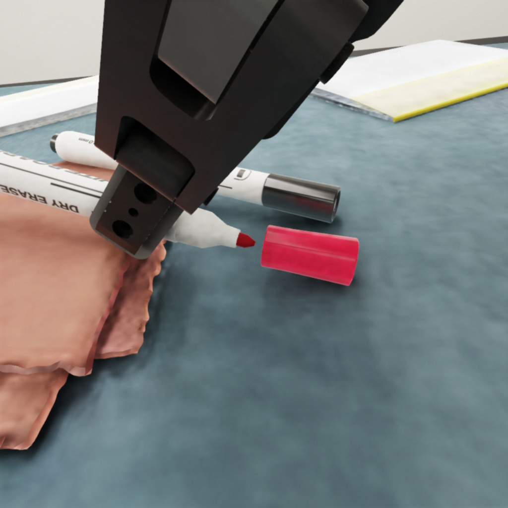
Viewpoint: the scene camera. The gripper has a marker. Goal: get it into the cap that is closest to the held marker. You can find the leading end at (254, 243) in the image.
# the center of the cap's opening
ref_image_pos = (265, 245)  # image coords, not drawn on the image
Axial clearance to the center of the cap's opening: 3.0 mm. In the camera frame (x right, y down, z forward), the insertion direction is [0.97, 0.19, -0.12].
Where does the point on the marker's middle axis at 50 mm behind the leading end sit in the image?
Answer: (115, 204)
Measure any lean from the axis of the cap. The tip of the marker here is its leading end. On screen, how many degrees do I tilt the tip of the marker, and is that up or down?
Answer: 5.3°, up
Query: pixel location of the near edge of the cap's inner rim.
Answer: (263, 245)
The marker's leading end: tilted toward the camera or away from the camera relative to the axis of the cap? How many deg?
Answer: Away, 4.6°
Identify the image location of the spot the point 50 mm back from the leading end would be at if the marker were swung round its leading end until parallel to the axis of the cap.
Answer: (117, 218)
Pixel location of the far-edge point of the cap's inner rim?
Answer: (266, 245)
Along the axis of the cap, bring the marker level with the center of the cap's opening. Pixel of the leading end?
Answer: (263, 245)
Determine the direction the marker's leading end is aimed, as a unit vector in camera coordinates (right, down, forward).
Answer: [0.96, 0.28, -0.04]
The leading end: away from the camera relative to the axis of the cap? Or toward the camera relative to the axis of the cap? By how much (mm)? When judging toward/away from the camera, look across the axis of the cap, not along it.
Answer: Hard to tell from this view: probably between 13.0 mm toward and 2.0 mm away. A closer look or another angle would help.
